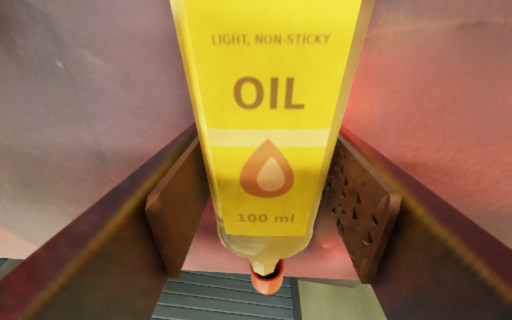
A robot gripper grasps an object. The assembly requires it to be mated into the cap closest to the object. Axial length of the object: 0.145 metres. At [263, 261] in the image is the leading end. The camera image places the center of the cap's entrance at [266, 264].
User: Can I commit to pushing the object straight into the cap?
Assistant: Not yet. Move the object 2.0 mm right. Then slide it straight in.
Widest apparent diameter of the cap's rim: 29 px
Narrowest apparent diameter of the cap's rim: 28 px
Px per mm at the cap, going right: 1.7
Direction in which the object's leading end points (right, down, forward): [0.01, 0.77, 0.63]
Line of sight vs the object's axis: 25°
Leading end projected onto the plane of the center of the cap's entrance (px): [263, 264]
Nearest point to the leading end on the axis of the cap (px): [266, 262]
